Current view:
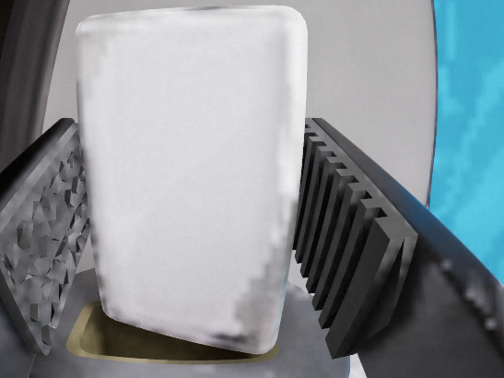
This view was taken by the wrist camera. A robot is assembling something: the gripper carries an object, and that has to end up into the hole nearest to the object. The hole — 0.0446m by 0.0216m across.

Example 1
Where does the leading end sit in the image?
(191, 320)
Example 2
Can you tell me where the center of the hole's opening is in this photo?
(172, 331)
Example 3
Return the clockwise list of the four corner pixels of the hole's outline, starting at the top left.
(95, 302), (253, 306), (269, 357), (73, 351)
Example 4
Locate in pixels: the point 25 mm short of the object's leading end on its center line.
(191, 234)
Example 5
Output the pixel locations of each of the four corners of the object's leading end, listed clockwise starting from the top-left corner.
(134, 285), (276, 311), (268, 359), (104, 321)
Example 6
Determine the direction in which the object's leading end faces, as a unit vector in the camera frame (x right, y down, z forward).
[0.00, 0.98, 0.20]
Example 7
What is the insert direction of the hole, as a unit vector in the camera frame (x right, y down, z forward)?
[-0.01, 1.00, 0.09]
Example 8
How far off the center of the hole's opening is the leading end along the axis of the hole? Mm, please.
3.5 mm
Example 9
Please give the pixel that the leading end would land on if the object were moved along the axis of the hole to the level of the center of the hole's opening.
(191, 331)
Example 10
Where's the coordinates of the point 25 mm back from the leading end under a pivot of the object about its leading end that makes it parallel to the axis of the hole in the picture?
(192, 229)
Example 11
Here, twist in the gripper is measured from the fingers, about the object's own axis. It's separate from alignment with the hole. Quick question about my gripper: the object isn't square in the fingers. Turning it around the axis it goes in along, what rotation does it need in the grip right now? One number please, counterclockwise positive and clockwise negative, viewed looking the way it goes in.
19°
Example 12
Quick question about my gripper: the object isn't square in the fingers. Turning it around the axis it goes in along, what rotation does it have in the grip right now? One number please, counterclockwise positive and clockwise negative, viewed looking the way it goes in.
-19°
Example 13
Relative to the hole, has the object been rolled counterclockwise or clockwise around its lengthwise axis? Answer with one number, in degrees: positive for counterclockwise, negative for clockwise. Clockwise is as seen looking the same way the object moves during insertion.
-18
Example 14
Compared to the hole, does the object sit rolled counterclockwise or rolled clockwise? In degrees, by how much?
18° clockwise
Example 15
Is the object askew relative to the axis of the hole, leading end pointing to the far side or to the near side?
far side
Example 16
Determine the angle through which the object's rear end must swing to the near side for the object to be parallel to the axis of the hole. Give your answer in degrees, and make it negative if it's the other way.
-6
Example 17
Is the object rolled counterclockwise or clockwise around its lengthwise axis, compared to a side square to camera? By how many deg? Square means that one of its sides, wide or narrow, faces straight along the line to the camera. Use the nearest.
18° clockwise
